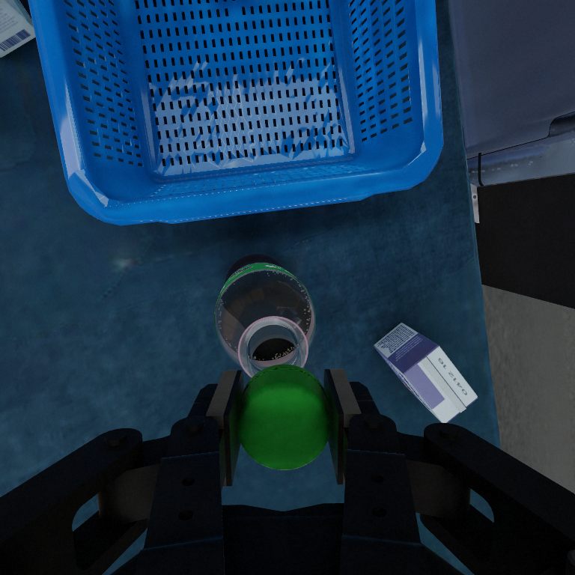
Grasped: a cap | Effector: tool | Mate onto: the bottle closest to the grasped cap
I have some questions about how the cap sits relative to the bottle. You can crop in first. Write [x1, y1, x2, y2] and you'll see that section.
[190, 290, 400, 500]
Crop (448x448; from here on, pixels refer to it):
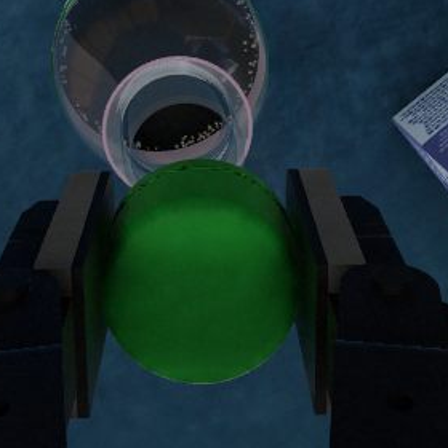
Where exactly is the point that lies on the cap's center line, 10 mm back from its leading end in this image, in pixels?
(200, 275)
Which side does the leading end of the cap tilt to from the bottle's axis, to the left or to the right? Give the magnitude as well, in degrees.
6 degrees right
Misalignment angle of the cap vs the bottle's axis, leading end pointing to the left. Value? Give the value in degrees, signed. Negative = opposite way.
-6
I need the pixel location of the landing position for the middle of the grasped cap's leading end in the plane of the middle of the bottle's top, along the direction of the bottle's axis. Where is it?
(183, 174)
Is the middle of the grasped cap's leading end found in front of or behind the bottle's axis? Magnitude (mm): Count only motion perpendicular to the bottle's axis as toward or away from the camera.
3.9 mm behind
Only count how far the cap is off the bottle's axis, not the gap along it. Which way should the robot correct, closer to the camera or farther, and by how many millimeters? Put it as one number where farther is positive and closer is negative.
-3.9 mm
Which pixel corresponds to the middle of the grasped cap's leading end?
(200, 246)
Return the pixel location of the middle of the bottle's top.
(184, 155)
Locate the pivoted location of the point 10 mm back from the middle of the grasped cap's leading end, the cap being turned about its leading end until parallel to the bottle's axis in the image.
(207, 274)
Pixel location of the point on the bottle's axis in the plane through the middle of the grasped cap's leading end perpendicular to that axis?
(201, 223)
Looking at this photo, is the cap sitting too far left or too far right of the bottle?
It's sitting too far left.
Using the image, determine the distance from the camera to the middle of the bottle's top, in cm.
18.3 cm
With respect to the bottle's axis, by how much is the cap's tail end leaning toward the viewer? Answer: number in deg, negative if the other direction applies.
1
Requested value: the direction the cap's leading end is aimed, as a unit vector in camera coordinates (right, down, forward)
[-0.01, -0.16, 0.99]
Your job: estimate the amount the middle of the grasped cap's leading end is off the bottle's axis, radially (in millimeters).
4.0
